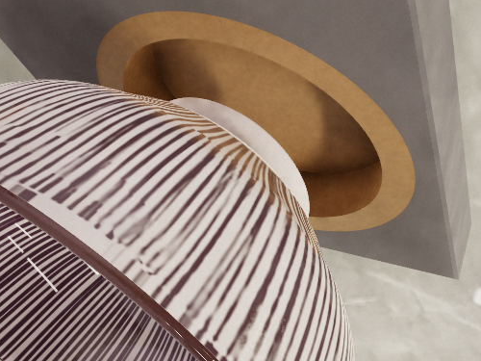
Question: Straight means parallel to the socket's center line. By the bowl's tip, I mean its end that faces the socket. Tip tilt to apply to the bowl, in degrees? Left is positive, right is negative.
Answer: +11°
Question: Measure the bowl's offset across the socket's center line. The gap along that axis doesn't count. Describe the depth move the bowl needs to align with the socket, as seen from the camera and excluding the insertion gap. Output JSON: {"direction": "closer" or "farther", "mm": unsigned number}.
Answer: {"direction": "closer", "mm": 1.0}
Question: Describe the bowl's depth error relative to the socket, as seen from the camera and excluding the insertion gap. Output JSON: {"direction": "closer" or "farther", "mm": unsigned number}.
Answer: {"direction": "farther", "mm": 1.0}
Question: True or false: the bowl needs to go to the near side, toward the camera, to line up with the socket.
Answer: True
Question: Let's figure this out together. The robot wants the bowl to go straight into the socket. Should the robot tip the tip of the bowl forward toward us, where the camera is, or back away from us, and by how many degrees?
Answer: Forward toward us, 9 degrees.
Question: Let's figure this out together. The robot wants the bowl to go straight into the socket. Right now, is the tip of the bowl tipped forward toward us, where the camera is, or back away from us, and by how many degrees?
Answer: Back away from us, 9 degrees.
